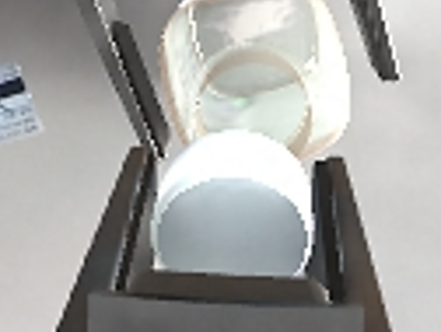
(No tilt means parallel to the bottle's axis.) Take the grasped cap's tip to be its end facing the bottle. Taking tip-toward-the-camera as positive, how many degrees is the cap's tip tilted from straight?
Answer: 10 degrees
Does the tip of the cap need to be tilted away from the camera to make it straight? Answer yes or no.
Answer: yes
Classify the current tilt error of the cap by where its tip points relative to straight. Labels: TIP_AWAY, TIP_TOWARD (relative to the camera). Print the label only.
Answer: TIP_TOWARD
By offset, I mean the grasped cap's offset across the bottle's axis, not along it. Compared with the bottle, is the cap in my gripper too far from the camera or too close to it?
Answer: It's too far from the camera.
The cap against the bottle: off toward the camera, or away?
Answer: away
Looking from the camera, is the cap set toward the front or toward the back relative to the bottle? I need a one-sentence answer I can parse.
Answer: It is set toward the back.
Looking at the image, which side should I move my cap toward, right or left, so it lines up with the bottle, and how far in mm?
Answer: Right, 4.6 mm
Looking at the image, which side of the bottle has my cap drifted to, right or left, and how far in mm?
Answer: Left, 4.6 mm
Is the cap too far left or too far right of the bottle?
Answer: left
